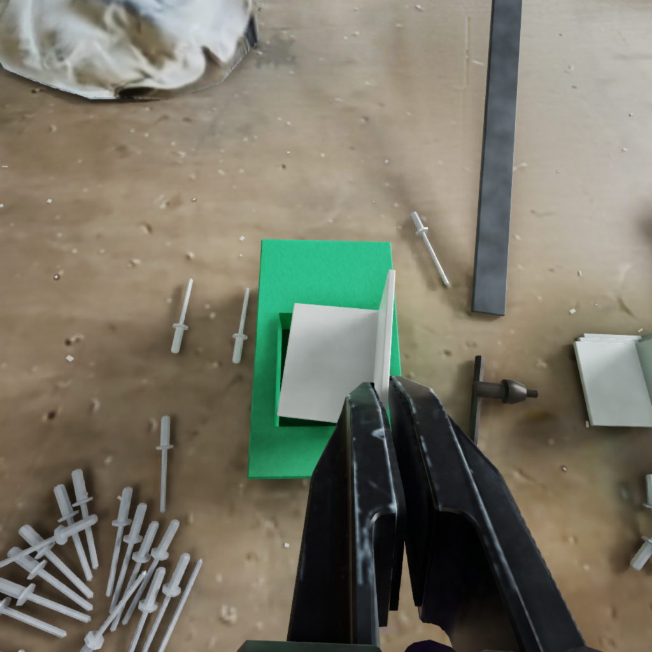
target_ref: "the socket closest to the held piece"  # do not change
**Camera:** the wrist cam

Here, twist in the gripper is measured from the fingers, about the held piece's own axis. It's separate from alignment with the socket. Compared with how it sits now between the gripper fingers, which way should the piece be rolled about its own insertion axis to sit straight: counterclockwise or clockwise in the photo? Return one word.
counterclockwise

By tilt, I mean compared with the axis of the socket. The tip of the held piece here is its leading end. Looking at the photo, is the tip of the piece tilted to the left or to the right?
To the right.

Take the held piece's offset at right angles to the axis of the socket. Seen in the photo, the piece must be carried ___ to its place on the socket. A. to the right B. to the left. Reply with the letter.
B

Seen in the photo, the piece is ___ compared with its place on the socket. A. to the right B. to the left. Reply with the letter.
A

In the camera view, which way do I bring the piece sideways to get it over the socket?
To the left

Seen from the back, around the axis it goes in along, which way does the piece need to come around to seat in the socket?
Counterclockwise

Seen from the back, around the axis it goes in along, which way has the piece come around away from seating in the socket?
Clockwise

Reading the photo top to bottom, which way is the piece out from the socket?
Toward the top

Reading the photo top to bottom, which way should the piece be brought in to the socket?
Toward the bottom
